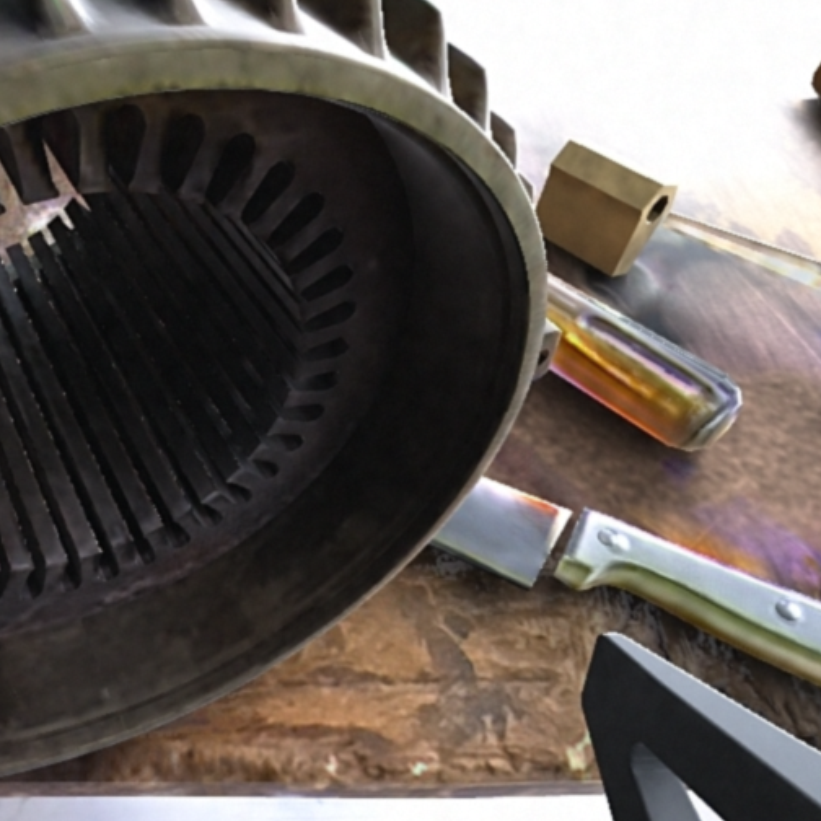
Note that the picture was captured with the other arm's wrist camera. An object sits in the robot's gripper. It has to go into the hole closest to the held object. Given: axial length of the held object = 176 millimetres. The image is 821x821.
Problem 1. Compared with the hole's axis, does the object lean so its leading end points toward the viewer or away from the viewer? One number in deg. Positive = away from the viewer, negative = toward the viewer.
-8
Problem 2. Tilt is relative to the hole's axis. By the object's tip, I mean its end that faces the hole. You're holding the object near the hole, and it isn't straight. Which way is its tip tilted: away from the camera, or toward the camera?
toward
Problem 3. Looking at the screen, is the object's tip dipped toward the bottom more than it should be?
Yes
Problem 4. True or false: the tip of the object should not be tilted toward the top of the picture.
False
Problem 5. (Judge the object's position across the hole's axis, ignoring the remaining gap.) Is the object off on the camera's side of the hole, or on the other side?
the other side
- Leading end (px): (666, 218)
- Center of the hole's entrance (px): (657, 209)
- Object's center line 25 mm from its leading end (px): (732, 244)
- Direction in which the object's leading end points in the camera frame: [-0.70, -0.53, 0.48]
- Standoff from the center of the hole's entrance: 3.4 mm
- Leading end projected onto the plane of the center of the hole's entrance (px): (659, 214)
